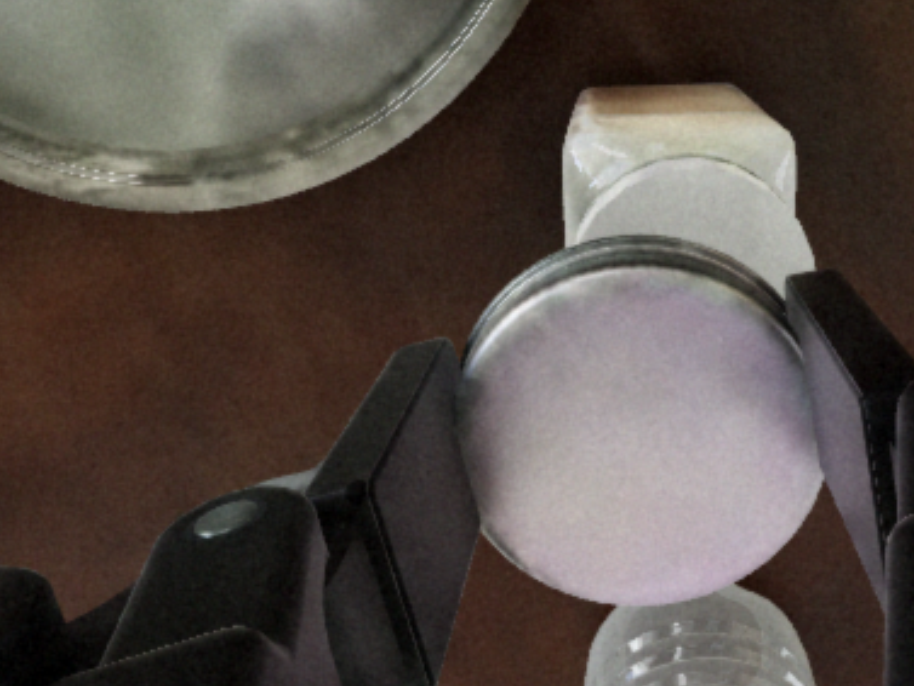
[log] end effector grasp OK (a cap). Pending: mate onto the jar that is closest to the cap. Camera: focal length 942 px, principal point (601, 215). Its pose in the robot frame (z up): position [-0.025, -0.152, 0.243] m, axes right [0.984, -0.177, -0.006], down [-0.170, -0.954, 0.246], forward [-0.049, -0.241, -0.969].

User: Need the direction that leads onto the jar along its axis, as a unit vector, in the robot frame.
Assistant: [0.00, 0.00, -1.00]
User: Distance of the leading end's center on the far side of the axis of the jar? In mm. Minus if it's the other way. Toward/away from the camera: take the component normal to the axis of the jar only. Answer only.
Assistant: +2.1
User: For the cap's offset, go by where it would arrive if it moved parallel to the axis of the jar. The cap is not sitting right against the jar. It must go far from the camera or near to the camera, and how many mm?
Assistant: Near to the camera, by 2.1 mm.
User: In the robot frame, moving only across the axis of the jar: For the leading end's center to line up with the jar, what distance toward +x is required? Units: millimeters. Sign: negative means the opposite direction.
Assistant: +10.2
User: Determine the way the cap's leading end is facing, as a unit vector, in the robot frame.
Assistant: [0.02, 0.02, -1.00]
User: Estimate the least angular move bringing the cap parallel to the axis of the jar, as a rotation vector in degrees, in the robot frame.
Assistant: [-1, 1, 0]
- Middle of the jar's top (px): (692, 289)
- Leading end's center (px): (637, 405)
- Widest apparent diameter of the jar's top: 249 px
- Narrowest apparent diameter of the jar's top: 233 px
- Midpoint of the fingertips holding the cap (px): (630, 373)
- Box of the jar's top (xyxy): [569, 168, 816, 403]
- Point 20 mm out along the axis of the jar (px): (705, 337)
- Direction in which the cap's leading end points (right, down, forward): [0.02, -0.26, 0.96]
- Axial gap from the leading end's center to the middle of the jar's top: 32.8 mm
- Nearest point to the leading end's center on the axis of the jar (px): (716, 376)
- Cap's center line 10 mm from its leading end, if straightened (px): (640, 444)
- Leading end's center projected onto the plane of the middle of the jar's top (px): (630, 312)
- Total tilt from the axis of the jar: 2°
